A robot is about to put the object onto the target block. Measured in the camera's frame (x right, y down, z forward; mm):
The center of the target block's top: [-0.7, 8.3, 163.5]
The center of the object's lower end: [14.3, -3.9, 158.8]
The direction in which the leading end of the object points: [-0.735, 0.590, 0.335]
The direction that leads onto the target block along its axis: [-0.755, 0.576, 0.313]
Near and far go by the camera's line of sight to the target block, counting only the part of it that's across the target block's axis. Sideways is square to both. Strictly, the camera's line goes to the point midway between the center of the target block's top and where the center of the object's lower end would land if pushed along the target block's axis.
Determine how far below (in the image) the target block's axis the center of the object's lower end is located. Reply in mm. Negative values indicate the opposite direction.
-0.7
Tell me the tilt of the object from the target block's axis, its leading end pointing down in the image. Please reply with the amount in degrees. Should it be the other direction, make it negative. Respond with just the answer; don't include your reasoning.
1
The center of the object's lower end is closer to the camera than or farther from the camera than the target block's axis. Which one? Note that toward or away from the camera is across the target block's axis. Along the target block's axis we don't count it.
Farther
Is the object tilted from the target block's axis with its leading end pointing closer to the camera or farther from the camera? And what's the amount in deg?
1 deg farther
